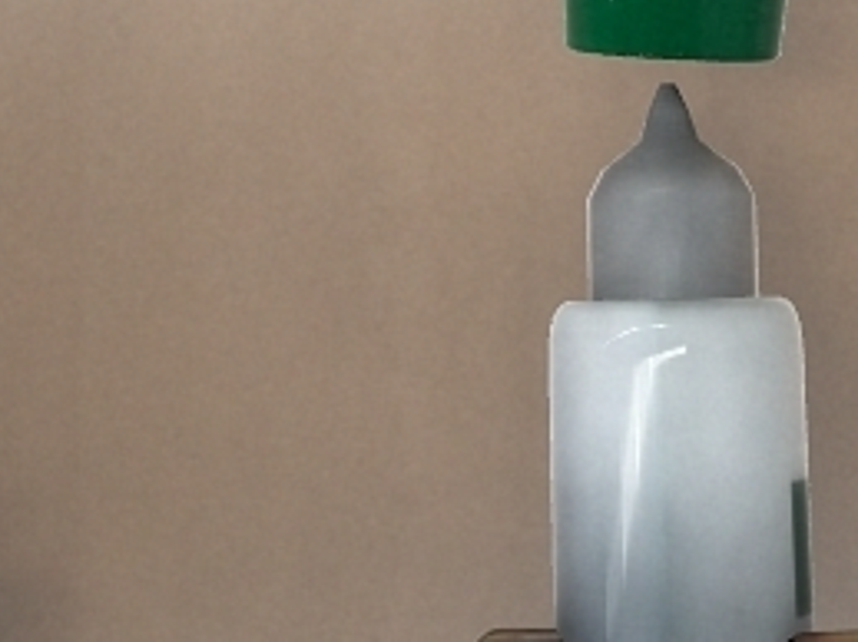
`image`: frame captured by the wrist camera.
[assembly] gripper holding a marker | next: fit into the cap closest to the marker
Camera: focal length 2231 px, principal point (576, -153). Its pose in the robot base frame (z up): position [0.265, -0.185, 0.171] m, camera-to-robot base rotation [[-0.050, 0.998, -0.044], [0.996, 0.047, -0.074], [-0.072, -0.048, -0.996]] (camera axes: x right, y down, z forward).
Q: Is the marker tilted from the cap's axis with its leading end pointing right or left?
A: Left
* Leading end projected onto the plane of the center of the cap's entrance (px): (668, 51)
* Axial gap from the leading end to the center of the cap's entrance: 2.3 mm
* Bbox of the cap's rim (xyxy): [574, 46, 770, 61]
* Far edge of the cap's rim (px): (672, 49)
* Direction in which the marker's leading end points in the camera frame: [-0.02, -0.98, 0.20]
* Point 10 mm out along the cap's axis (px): (664, 197)
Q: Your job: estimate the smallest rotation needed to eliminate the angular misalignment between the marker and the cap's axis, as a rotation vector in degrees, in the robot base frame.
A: [0, 9, -5]
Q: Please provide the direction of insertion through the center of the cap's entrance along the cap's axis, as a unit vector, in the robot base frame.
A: [-1.00, 0.00, 0.01]
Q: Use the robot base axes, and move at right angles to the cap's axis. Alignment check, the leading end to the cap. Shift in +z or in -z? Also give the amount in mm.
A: Unclear from this view: probably between 2.0 mm -z and 15.0 mm +z. I'd look again from closer, or from another side.
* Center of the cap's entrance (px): (671, 53)
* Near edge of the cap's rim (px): (671, 59)
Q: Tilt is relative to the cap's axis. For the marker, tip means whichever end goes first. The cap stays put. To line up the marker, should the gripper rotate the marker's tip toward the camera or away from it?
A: Rotate the tip 9° toward the camera.
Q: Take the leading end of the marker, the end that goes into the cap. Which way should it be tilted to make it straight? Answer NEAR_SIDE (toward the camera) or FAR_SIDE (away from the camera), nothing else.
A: NEAR_SIDE
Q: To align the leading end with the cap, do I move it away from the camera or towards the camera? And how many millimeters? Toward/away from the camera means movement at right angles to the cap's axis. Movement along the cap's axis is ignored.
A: Hard to tell from this view: probably between 5.0 mm towards and 14.0 mm away. I'd look again from closer, or from another side.
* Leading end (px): (667, 84)
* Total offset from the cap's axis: 2.6 mm
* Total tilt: 10°
